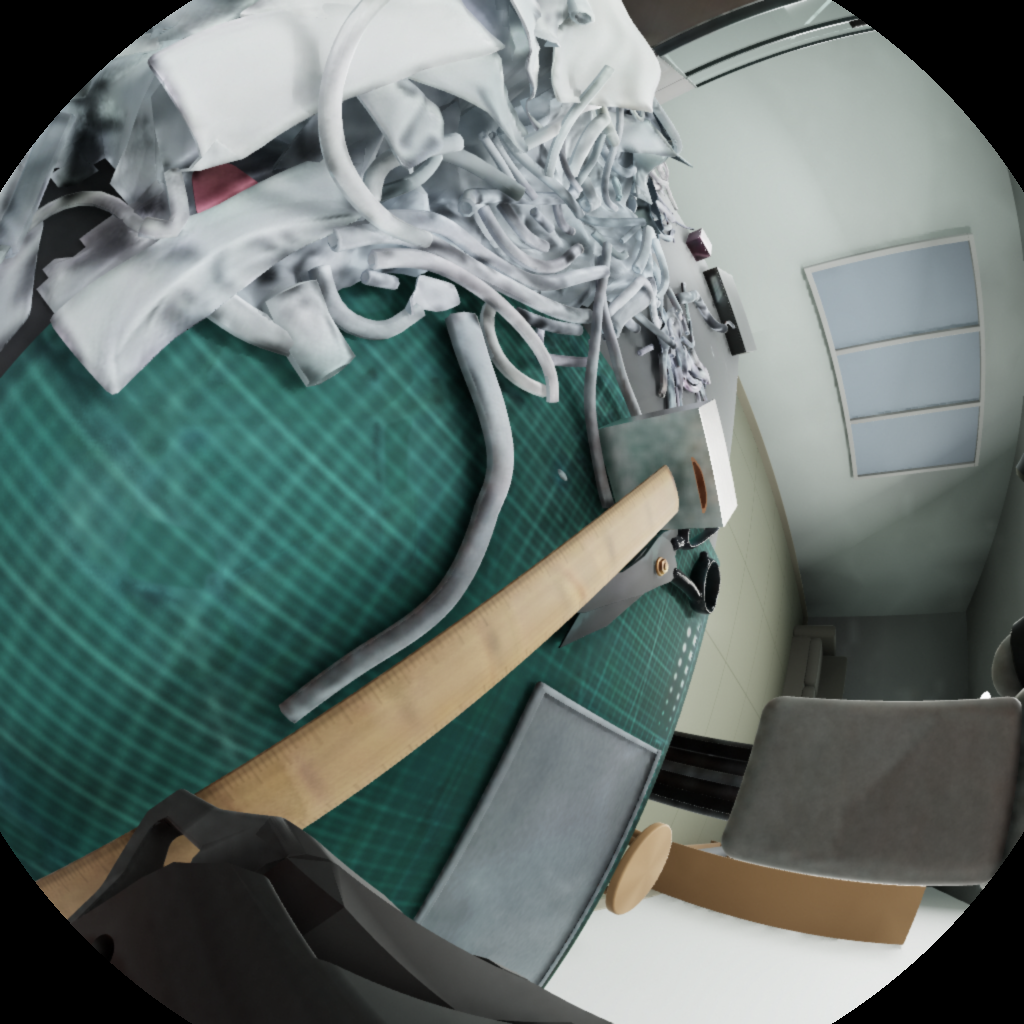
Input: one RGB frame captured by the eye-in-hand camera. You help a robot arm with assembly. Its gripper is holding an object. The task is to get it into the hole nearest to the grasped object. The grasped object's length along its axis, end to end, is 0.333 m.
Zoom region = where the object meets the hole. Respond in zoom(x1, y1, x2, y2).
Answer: zoom(590, 410, 770, 590)
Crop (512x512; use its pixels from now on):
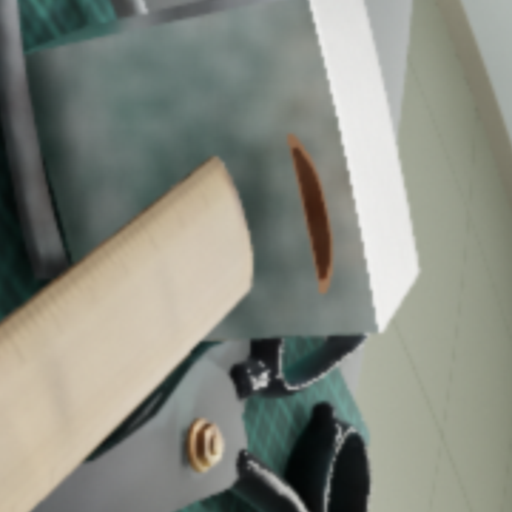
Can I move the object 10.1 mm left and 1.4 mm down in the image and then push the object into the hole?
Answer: Not yet. That move goes the wrong way. Swing the object's tail end 3° up in the image, pivoting on its leading end. Move the object 10.1 mm right and 1.4 mm down in the image. Then push it straight in.
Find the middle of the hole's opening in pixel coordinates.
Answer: [316, 214]
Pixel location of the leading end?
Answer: [238, 222]
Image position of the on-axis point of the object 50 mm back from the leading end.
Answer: [107, 343]
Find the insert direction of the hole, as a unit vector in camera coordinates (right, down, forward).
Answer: [0.66, -0.37, 0.65]
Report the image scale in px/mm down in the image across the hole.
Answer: 4.8
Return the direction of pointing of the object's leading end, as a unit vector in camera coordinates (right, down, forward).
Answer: [0.68, -0.41, 0.60]
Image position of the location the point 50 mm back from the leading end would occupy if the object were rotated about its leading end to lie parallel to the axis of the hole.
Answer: [118, 330]
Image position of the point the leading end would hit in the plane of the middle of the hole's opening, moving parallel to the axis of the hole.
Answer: [270, 192]
